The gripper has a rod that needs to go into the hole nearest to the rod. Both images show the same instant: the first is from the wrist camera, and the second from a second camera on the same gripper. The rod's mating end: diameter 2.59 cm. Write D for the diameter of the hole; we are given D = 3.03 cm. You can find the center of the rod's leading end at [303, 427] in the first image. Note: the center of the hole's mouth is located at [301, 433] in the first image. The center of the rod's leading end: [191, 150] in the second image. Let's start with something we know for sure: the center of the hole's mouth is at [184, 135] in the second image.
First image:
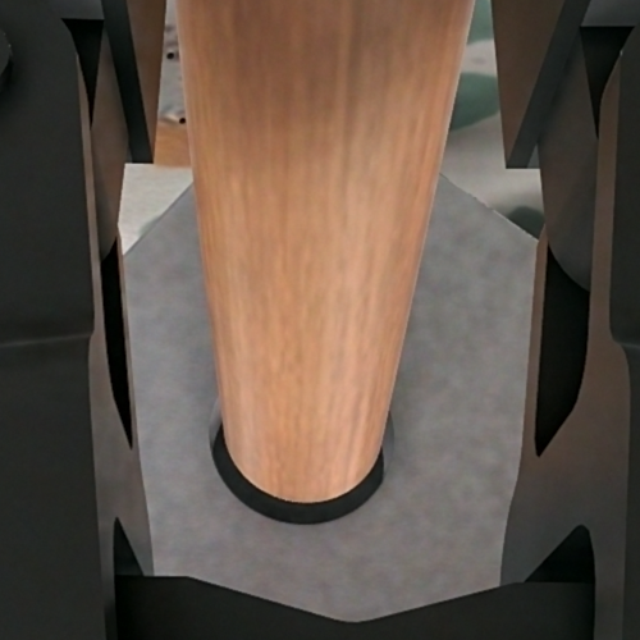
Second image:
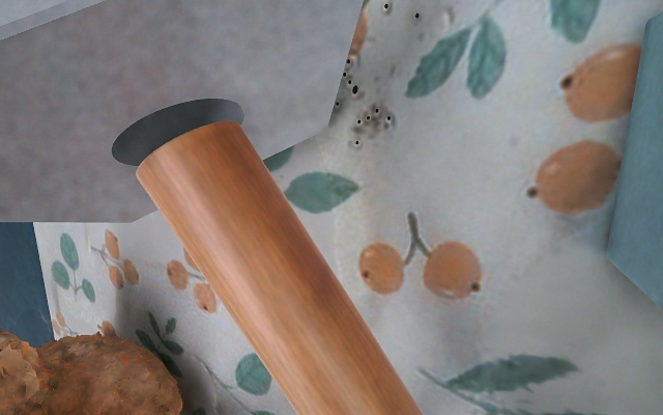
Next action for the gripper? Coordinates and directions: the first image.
Tilt the rod's back end 2 degrees to the right and 7 degrees nearer to the camera, pivoting on its leading end. Then push it straight in.

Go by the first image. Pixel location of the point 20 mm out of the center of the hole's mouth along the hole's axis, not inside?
[307, 394]

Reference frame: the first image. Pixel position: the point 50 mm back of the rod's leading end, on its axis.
[311, 265]

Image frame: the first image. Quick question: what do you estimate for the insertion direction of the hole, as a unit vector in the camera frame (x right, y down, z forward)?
[-0.02, 0.42, 0.91]

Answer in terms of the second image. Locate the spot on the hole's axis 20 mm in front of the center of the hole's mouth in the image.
[223, 210]

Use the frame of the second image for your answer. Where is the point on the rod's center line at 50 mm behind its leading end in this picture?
[303, 320]

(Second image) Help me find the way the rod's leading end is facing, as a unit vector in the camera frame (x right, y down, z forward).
[-0.52, -0.85, -0.09]

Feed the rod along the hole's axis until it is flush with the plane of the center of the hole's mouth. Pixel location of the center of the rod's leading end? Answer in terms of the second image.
[183, 135]

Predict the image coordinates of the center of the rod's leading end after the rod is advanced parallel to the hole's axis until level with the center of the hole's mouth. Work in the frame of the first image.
[302, 434]

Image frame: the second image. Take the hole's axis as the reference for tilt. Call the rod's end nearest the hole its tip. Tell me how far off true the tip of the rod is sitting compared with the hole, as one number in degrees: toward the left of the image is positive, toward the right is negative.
6°

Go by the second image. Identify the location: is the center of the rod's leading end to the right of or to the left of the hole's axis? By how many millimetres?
left, 0.2 mm
